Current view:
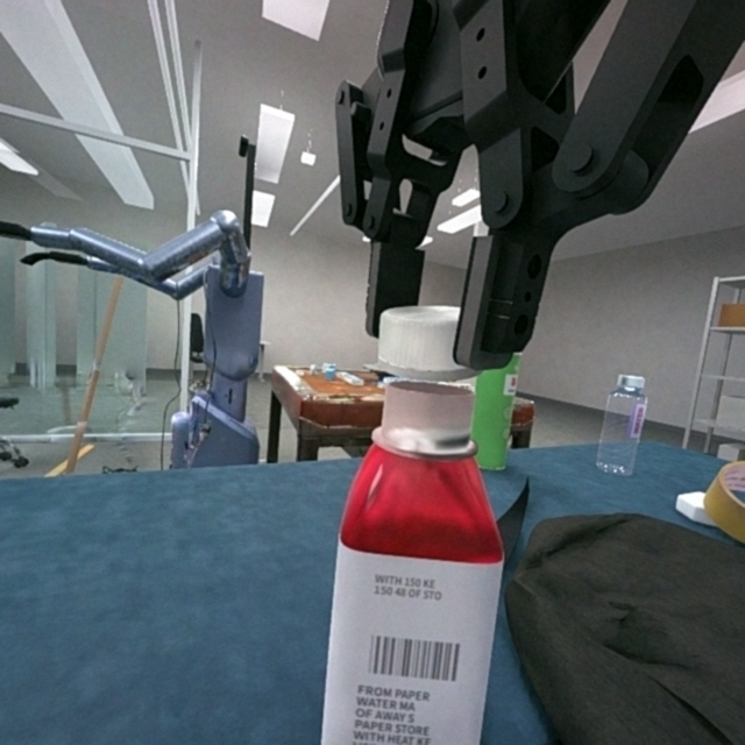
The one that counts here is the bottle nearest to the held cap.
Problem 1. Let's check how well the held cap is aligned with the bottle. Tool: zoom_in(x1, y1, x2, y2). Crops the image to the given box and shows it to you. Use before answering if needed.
zoom_in(310, 280, 490, 460)
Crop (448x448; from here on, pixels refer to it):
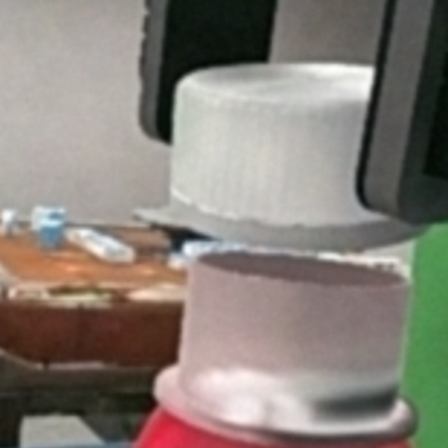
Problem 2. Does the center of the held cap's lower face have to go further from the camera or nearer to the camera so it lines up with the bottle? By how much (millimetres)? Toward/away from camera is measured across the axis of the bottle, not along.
Can't tell exactly from this view: somewhere between 13.0 mm nearer and 3.0 mm further. A closer look or another angle would help.
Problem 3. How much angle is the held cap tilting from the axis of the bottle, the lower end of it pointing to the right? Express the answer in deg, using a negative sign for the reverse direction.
3
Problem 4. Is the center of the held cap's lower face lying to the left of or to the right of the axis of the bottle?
Left
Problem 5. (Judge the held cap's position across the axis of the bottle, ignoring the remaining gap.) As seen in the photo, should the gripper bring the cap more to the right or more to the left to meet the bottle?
It should bring it more to the right.
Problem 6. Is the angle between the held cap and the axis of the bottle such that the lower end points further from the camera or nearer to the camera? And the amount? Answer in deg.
14° further
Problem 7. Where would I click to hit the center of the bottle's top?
[299, 266]
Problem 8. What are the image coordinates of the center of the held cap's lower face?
[300, 207]
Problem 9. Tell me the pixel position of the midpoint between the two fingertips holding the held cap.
[300, 136]
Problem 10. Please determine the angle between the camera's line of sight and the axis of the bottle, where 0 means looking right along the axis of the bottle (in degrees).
83
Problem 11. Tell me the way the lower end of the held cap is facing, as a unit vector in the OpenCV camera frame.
[0.00, 0.95, 0.32]
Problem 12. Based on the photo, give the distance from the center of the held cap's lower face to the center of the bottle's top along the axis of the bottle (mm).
8.9
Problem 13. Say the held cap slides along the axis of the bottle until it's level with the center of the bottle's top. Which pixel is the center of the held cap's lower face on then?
[293, 264]
